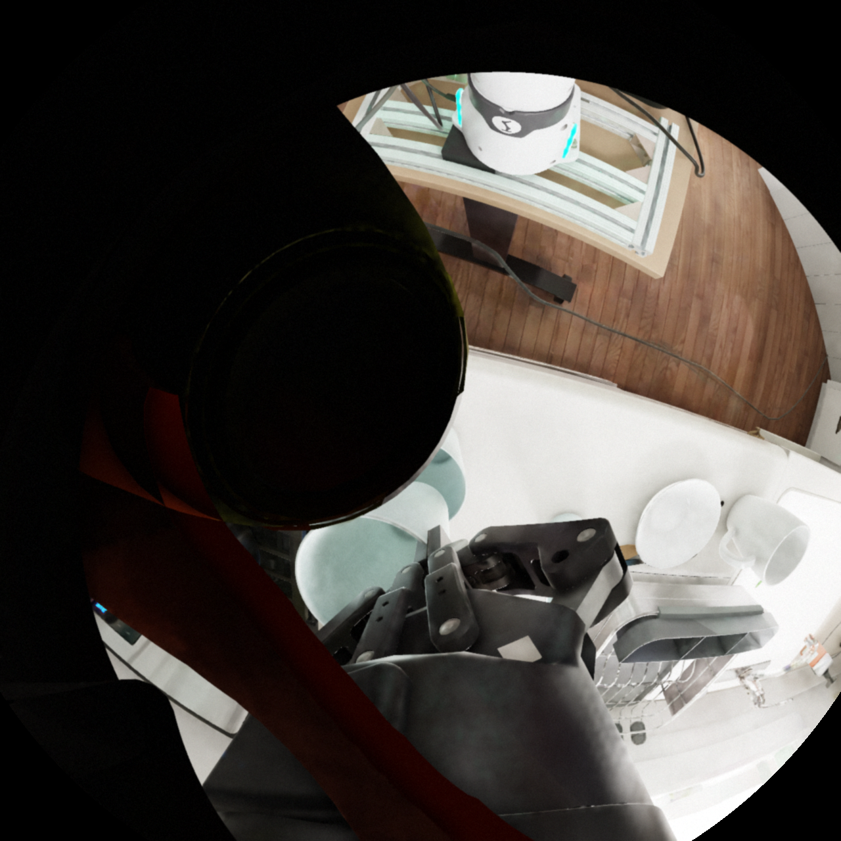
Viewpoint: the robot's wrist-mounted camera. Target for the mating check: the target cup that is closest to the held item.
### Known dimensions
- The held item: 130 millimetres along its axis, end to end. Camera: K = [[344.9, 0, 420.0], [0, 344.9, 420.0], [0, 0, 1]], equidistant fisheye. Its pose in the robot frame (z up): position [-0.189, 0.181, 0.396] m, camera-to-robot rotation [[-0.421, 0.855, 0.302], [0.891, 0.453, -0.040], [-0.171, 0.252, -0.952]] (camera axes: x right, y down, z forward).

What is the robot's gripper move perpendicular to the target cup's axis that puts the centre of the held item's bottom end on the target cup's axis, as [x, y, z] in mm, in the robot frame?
[-17.3, -10.3, 0.0]

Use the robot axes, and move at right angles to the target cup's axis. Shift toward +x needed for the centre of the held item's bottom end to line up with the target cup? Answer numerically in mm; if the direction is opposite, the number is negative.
-17

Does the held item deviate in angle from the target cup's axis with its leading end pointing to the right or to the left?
Right

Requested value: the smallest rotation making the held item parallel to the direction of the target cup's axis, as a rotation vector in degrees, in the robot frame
[-5, 9, 0]

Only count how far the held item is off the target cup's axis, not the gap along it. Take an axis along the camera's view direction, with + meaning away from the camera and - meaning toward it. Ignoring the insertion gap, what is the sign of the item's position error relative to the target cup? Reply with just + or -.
+

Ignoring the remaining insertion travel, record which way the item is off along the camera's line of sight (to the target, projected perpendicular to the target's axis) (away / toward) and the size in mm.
Away, 18 mm

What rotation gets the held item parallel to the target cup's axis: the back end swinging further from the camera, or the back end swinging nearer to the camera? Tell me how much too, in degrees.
9° further

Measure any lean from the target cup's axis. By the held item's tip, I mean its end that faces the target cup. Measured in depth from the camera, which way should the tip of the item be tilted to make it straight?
Toward the camera

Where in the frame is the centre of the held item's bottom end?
[416, 511]

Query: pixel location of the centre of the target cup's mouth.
[415, 487]

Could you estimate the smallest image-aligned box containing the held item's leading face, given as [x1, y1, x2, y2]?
[385, 481, 448, 540]

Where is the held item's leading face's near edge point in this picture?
[428, 484]

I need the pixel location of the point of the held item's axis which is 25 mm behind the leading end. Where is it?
[410, 522]

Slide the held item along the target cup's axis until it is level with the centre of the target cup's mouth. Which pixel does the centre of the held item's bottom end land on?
[418, 507]

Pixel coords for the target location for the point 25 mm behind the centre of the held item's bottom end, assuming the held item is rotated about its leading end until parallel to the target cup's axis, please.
[410, 527]
